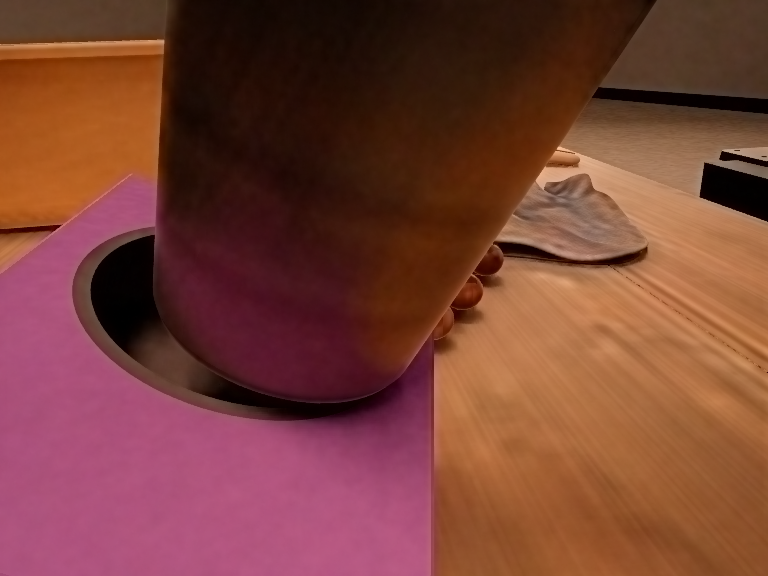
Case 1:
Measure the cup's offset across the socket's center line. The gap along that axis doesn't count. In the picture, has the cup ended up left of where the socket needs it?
No
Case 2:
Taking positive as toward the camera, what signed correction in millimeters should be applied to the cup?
-3.9 mm
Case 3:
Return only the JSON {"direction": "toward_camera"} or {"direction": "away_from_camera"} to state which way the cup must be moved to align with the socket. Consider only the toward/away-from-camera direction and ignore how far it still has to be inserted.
{"direction": "away_from_camera"}
